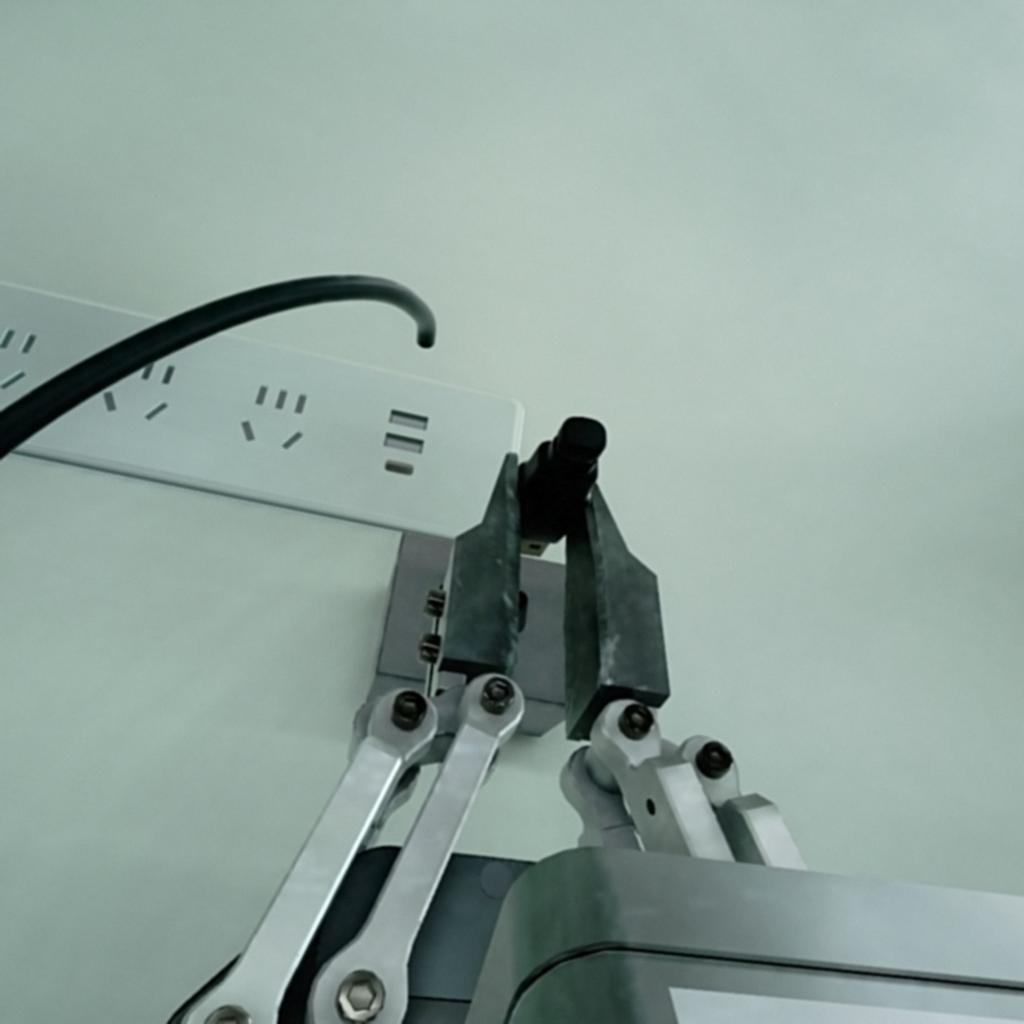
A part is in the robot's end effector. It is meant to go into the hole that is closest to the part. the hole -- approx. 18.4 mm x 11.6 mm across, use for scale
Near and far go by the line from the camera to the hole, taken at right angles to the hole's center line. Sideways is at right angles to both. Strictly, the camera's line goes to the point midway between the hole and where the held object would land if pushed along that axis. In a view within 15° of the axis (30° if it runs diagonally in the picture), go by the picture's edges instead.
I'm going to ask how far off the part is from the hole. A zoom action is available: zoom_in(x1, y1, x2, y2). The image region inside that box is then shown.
zoom_in(260, 410, 570, 720)
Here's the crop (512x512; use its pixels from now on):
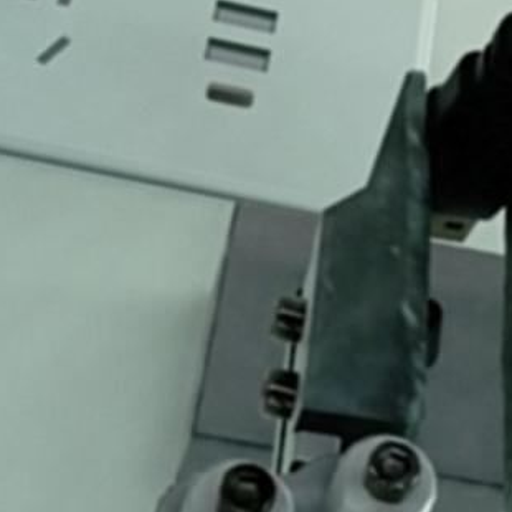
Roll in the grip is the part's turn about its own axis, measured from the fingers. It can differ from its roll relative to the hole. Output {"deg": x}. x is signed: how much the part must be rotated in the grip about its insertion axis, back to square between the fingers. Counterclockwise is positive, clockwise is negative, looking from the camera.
{"deg": -2}
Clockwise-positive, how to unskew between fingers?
+2°
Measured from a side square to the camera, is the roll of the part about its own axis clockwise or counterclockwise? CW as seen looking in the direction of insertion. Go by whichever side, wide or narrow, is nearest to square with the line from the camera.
counterclockwise
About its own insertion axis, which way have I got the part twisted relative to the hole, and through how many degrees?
Counterclockwise, through 3 degrees.
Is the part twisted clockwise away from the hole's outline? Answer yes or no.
No
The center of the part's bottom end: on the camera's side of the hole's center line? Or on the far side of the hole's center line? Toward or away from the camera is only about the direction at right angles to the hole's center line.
far side
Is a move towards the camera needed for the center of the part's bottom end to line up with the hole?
yes
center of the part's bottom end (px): (425, 224)
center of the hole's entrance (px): (383, 325)
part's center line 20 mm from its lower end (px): (460, 166)
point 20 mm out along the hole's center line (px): (412, 279)
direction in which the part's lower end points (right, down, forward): [-0.23, 0.42, 0.88]
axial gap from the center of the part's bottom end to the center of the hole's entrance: 17.9 mm
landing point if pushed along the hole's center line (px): (398, 268)
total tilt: 0 deg
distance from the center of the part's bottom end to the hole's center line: 10.0 mm
